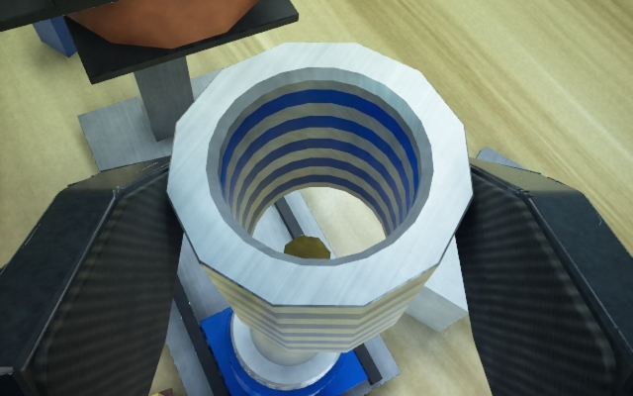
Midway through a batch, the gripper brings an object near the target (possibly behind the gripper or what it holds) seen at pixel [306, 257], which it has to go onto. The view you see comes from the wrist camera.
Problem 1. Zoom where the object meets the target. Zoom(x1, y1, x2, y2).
zoom(90, 56, 430, 396)
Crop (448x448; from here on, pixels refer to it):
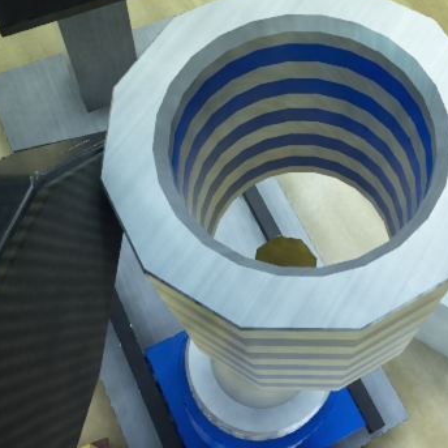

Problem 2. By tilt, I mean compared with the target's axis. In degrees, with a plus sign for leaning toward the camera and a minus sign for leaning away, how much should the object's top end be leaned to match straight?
-3°

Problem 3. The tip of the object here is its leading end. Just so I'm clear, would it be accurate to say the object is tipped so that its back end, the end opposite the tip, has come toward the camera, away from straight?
Yes

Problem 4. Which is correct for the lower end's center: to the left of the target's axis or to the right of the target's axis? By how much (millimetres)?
right, 2.3 mm

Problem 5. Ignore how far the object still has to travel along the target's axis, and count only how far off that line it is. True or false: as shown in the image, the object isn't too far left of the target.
True

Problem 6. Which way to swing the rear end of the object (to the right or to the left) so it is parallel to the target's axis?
right

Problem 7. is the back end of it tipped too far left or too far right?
left

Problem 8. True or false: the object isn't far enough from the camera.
False

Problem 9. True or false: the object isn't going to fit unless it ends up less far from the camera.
True

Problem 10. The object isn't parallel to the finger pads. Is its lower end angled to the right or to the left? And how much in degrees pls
right, 1 degree
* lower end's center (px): (301, 255)
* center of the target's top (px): (285, 265)
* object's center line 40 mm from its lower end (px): (302, 149)
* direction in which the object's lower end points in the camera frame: [0.00, 0.42, 0.91]
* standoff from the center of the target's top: 4.5 mm
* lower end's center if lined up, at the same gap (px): (287, 257)
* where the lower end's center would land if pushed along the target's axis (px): (298, 264)
